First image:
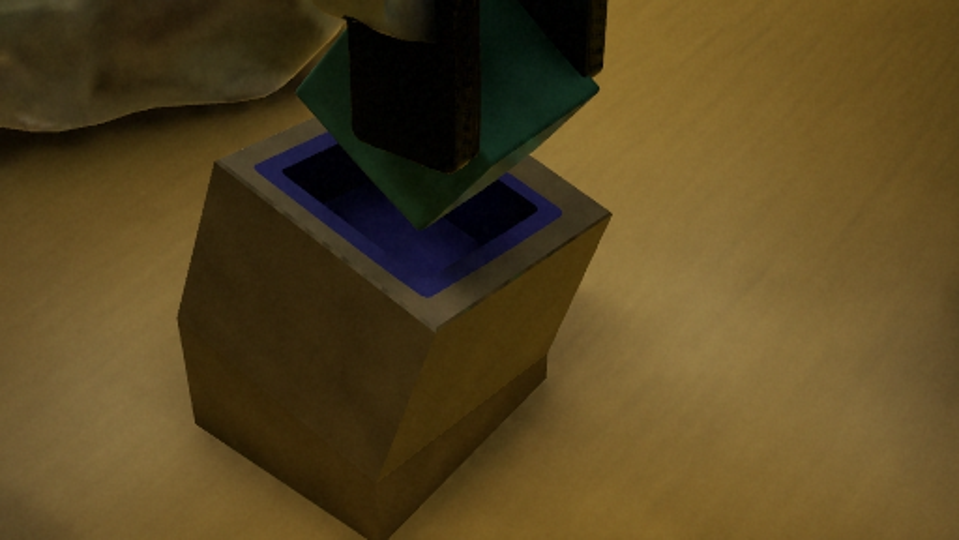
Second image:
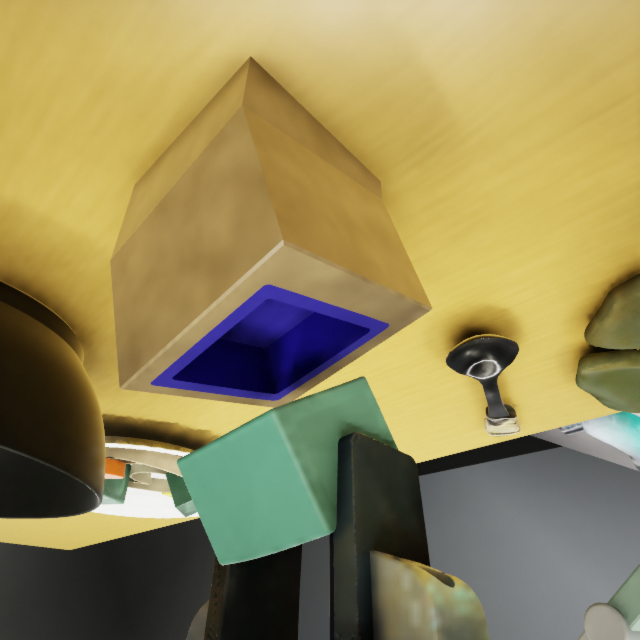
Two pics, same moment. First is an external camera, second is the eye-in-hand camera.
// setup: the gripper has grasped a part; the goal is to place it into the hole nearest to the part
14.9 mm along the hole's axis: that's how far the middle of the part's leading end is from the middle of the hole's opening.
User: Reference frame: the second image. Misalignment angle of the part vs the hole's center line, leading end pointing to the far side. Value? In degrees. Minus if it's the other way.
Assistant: -18.9
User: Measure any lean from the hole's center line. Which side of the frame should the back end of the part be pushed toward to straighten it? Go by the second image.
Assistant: Left
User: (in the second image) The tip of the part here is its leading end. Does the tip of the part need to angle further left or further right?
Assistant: Further right
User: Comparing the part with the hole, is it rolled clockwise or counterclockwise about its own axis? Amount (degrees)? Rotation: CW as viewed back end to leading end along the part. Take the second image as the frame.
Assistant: 3.0° counterclockwise
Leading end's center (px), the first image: [414, 126]
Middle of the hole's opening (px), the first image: [414, 190]
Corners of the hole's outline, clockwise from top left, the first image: [279, 171], [404, 111], [541, 209], [424, 282]
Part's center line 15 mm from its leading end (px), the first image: [454, 81]
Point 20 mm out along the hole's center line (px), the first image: [444, 105]
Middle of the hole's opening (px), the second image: [274, 353]
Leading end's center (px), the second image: [270, 414]
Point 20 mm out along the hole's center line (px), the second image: [293, 428]
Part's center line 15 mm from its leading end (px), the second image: [297, 474]
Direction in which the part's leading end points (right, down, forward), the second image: [-0.43, -0.89, 0.17]
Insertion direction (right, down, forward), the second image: [-0.27, -0.83, 0.50]
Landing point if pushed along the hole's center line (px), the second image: [257, 359]
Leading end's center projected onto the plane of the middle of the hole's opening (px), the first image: [393, 189]
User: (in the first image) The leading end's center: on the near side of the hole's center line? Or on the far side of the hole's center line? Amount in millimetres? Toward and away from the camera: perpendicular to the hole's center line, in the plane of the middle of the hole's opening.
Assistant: 1.9 mm to the near side
